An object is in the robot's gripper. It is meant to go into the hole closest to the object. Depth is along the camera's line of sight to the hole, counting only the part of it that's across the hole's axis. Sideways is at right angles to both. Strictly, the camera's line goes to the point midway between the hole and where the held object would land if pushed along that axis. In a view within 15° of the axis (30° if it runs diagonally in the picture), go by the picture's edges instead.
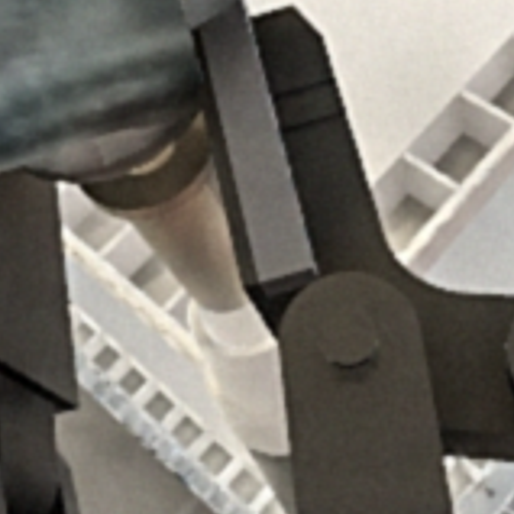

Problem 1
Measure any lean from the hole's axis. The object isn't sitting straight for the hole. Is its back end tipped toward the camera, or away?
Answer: Toward

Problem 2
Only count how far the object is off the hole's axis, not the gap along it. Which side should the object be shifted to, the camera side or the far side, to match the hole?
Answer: The camera side, 3.8 mm.

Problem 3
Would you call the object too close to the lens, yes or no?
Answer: No
